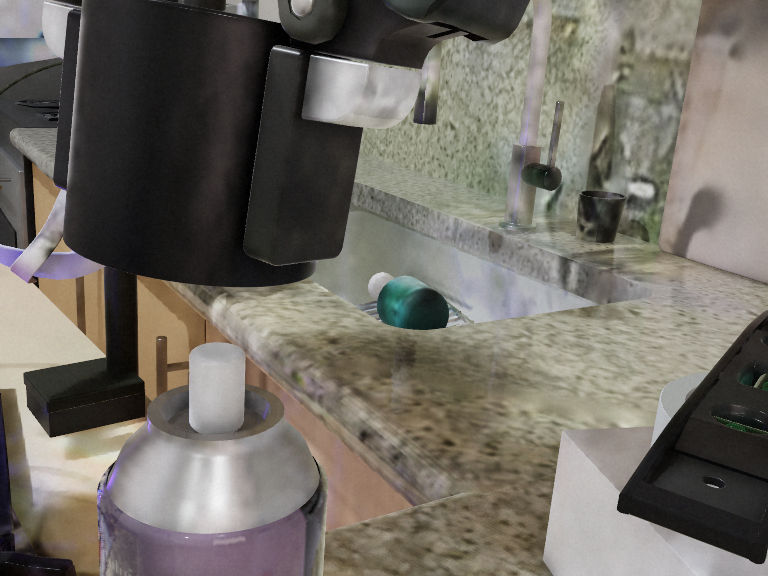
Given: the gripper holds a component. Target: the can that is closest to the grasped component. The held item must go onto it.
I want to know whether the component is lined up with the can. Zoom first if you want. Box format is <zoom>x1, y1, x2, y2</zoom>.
<zoom>0, 40, 370, 410</zoom>
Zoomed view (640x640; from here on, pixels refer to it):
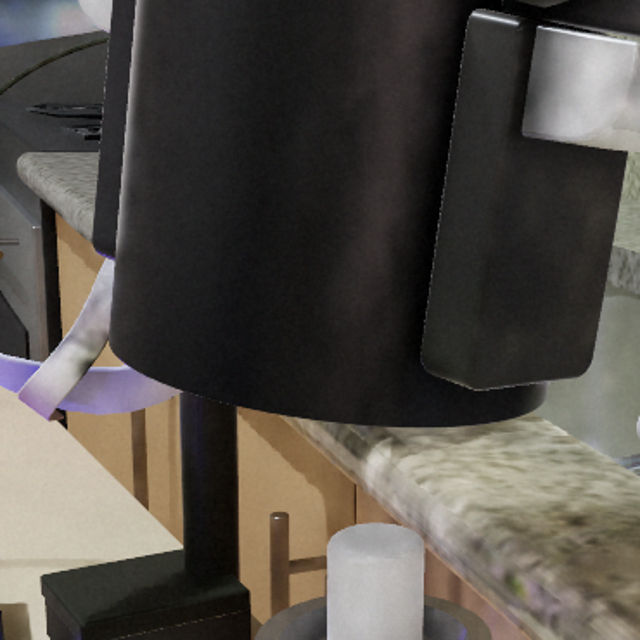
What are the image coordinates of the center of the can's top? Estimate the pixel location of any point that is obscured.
(376, 536)
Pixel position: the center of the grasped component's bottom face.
(336, 363)
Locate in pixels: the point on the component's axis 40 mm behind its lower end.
(379, 25)
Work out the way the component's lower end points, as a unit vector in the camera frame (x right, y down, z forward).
[-0.18, 0.95, 0.25]
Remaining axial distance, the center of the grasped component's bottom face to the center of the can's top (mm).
22 mm
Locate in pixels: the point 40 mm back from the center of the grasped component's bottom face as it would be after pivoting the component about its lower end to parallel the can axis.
(337, 20)
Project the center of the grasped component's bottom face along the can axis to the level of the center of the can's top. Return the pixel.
(335, 534)
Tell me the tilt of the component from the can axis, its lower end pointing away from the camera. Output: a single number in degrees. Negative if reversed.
-1
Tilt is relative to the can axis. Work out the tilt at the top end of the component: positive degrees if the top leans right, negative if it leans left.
+7°
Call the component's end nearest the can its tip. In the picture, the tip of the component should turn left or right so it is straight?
right
